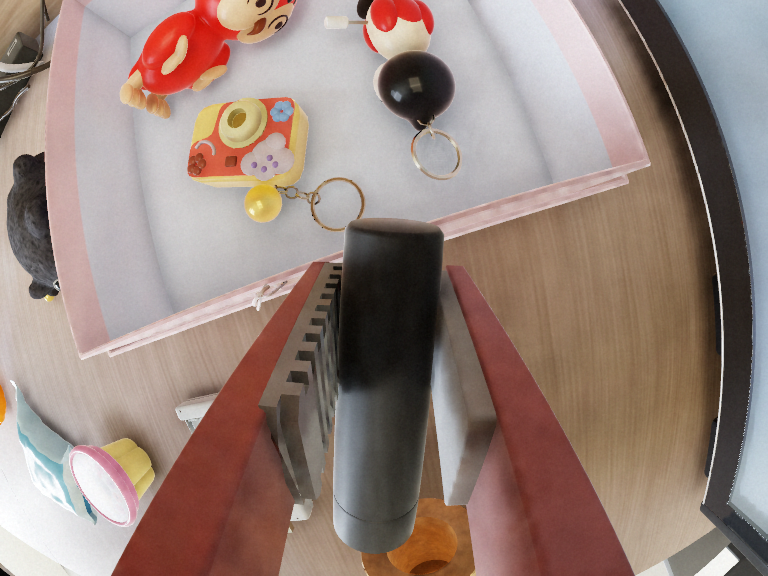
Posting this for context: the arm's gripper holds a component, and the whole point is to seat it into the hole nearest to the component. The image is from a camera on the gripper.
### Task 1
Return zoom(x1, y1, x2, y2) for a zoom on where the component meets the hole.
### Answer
zoom(180, 180, 570, 570)
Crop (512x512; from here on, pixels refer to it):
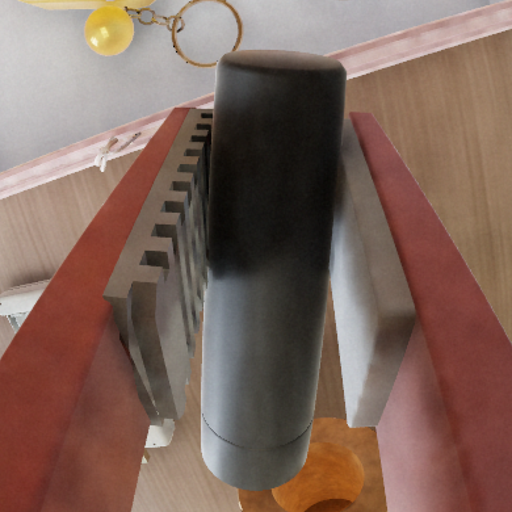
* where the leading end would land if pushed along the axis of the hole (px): x=274, y=491
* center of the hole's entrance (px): x=317, y=478
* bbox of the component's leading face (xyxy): [201, 409, 306, 492]
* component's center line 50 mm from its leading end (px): x=267, y=278
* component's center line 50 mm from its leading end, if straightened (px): x=185, y=278
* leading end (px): x=254, y=448

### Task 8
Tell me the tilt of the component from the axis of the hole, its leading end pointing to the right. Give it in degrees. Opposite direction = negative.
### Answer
-14

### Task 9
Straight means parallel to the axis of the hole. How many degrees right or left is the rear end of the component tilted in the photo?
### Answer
14° right.

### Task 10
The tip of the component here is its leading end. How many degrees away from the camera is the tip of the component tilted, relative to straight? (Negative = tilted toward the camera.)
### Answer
5°
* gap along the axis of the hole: 22.5 mm
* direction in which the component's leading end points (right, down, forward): [-0.06, 0.94, 0.33]
